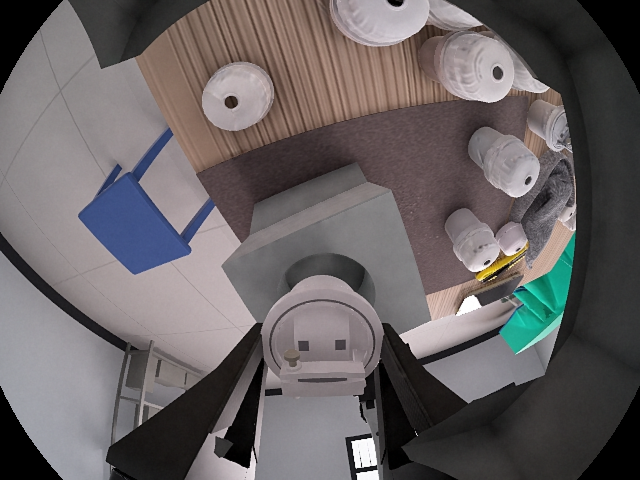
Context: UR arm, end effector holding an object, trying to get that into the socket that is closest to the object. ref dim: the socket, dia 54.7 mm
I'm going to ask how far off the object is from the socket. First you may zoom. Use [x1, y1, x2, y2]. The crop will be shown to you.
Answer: [230, 240, 460, 470]
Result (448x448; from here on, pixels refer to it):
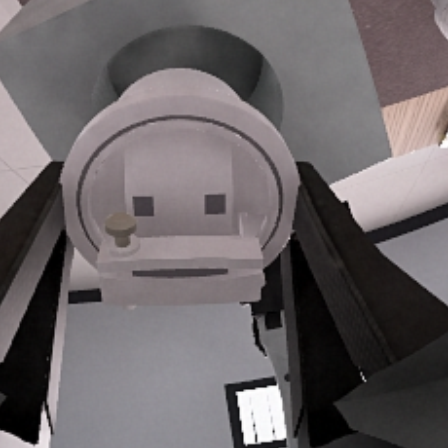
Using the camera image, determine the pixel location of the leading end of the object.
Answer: (179, 135)
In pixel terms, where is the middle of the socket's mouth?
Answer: (187, 116)
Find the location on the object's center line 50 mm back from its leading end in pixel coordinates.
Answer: (180, 244)
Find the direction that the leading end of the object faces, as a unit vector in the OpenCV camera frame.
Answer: [0.01, -0.12, 0.99]
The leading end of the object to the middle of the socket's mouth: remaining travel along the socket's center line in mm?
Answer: 4.9 mm
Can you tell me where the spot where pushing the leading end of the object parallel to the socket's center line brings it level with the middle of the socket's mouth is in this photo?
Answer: (179, 126)
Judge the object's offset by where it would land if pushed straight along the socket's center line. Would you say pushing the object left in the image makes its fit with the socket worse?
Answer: Yes
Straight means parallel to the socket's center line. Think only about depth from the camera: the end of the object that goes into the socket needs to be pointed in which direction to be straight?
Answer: Toward the camera
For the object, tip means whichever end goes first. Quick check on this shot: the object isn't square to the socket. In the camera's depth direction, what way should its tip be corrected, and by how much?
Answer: Toward the camera, 10°
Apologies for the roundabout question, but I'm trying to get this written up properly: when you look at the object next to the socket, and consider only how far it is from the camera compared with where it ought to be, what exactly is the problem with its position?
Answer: It's too far from the camera
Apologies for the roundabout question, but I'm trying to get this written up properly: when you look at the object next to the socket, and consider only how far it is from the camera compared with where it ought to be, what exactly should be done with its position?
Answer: Move it closer to the camera
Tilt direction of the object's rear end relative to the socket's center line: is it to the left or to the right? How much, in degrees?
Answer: 0°
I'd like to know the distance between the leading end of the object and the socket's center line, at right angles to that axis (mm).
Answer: 4.1 mm
